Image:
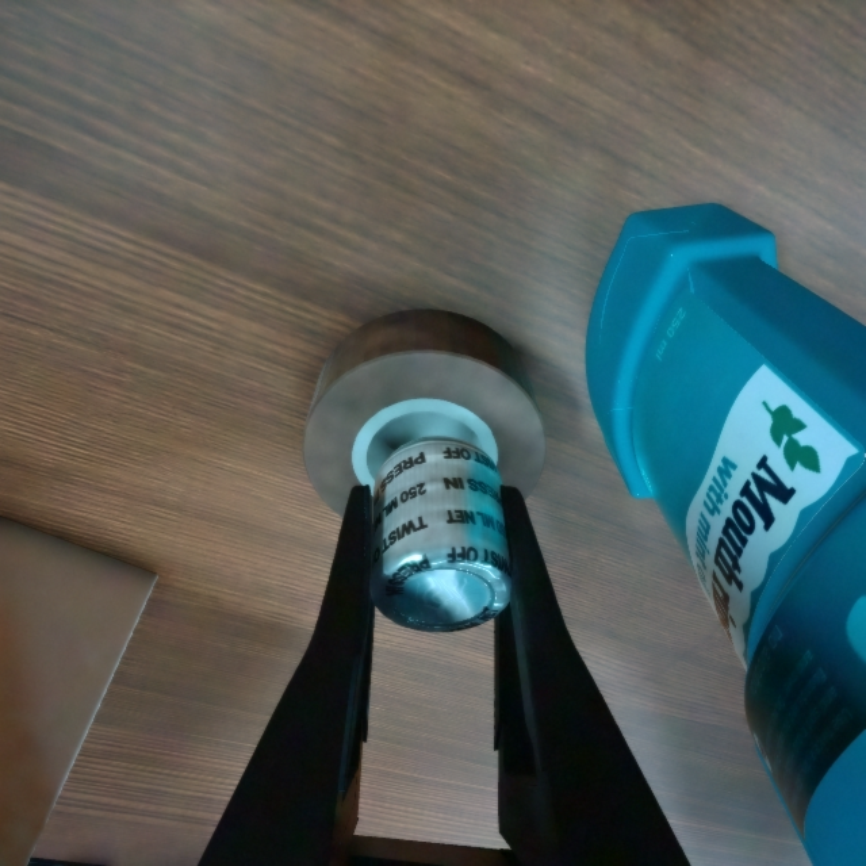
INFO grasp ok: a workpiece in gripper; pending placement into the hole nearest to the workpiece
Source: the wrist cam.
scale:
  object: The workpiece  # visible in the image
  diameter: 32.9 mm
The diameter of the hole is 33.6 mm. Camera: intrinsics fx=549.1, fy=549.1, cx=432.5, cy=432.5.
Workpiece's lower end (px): [437, 477]
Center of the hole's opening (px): [425, 460]
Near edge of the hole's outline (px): [423, 411]
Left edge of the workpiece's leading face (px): [378, 478]
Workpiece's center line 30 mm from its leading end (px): [441, 573]
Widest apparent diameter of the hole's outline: 117 px
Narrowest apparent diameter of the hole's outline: 91 px
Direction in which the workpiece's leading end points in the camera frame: [-0.02, -0.65, 0.76]
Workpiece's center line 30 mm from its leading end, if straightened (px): [440, 566]
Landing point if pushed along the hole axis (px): [436, 447]

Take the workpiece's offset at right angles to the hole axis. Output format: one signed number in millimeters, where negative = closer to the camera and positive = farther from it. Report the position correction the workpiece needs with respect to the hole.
4.6

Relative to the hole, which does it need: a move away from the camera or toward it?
away

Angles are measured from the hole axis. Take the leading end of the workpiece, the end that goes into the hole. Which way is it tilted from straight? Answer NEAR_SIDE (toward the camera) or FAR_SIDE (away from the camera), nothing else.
NEAR_SIDE

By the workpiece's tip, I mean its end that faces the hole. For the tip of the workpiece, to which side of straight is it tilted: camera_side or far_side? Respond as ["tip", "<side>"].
["tip", "camera_side"]

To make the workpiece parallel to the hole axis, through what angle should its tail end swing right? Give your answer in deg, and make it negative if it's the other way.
0

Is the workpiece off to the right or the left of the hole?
It's off to the right.

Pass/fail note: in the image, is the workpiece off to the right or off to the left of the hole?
Off to the right
